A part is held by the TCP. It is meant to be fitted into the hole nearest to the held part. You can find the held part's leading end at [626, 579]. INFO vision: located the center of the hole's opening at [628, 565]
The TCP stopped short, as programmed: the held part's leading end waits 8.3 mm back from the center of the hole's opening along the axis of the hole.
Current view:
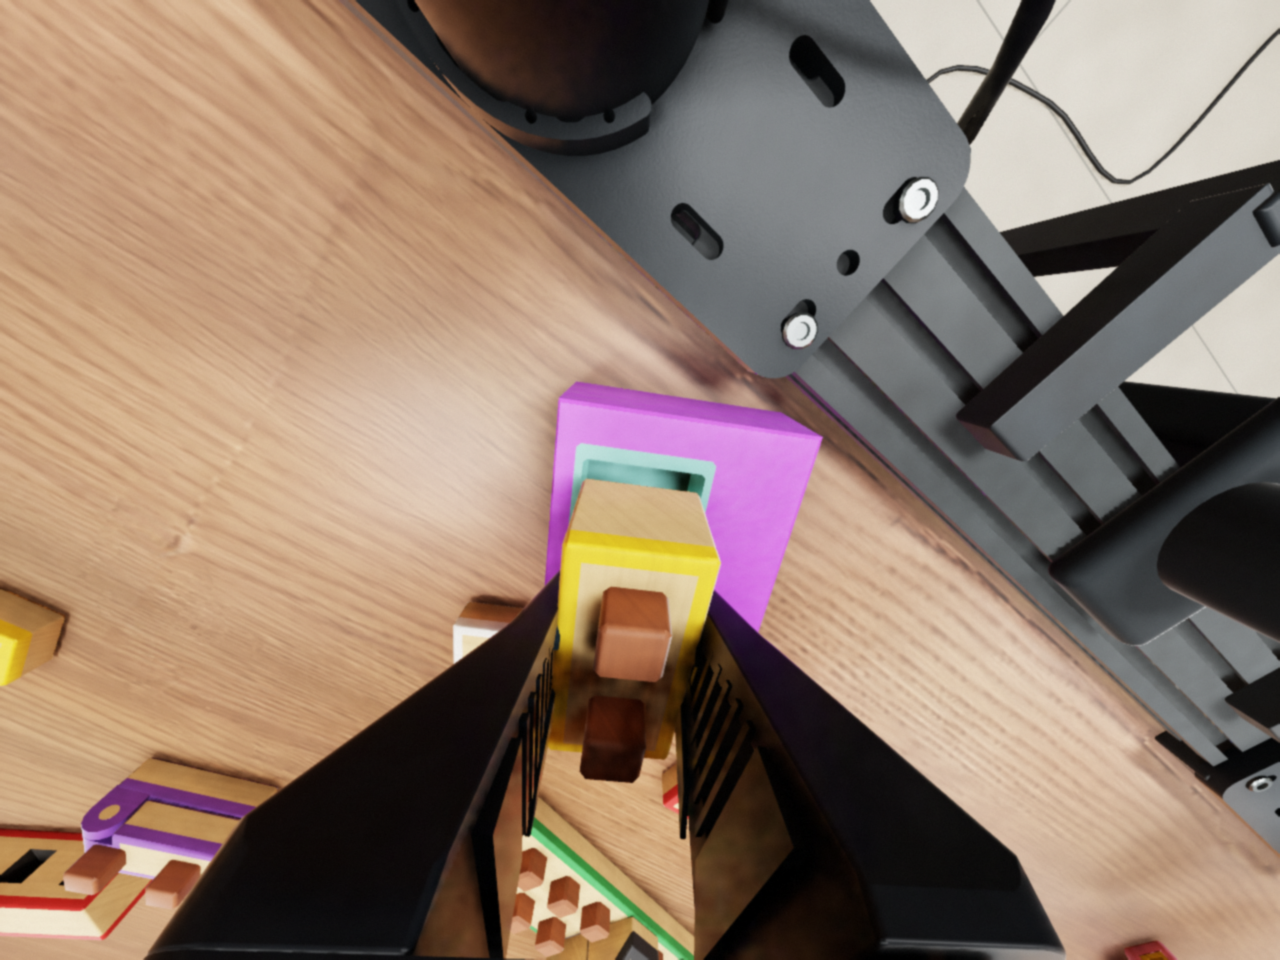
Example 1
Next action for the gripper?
Tilt the part's back end 2° to the near side, pivoting on its leading end. Then push it straight in.
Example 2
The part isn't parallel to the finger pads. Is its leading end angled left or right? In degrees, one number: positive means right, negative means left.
1
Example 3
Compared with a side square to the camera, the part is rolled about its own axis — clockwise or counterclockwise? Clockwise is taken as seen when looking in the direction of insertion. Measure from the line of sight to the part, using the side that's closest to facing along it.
Clockwise
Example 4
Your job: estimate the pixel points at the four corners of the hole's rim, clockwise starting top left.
[583, 458], [706, 475], [665, 652], [564, 641]
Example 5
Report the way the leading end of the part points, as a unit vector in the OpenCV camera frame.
[0.00, -0.40, 0.91]
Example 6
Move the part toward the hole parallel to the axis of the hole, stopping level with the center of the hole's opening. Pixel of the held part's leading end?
[627, 564]
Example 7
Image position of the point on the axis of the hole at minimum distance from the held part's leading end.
[628, 581]
